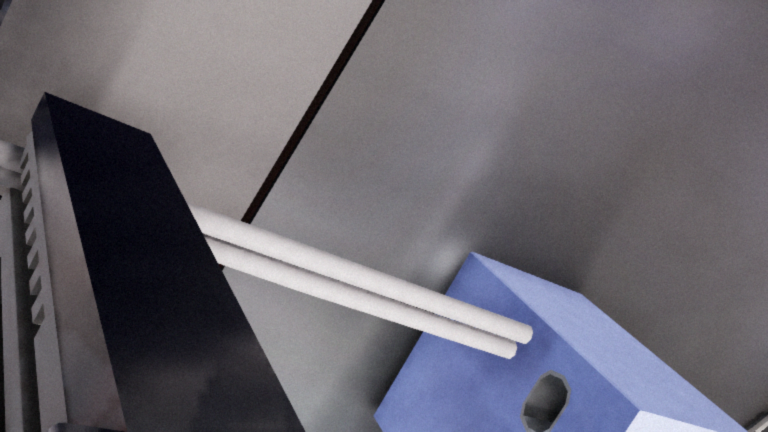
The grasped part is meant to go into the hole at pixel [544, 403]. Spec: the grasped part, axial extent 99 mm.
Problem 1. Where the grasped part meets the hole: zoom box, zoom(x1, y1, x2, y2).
zoom(350, 132, 650, 432)
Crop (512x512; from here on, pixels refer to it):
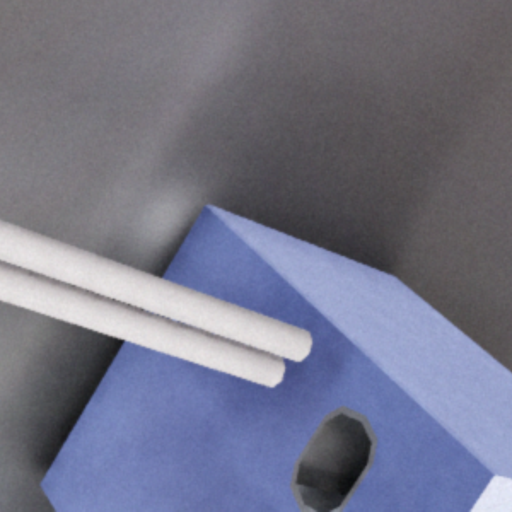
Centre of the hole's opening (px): (332, 463)
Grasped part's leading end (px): (291, 359)
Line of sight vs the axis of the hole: 42°
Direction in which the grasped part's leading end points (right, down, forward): [0.80, 0.33, 0.49]
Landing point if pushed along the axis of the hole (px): (341, 375)
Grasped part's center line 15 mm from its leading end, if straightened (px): (171, 322)
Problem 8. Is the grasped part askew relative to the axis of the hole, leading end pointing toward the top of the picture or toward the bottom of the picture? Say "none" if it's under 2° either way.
none
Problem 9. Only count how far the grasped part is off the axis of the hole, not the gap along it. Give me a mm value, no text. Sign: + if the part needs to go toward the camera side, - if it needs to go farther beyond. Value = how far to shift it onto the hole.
1.5
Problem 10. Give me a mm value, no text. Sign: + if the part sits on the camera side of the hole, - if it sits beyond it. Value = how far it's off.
-1.5
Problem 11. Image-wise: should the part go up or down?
Down
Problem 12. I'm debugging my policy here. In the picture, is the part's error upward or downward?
Upward
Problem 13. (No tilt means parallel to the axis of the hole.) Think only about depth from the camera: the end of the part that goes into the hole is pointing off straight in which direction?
Toward the camera
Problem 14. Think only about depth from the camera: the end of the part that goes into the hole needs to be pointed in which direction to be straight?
Away from the camera
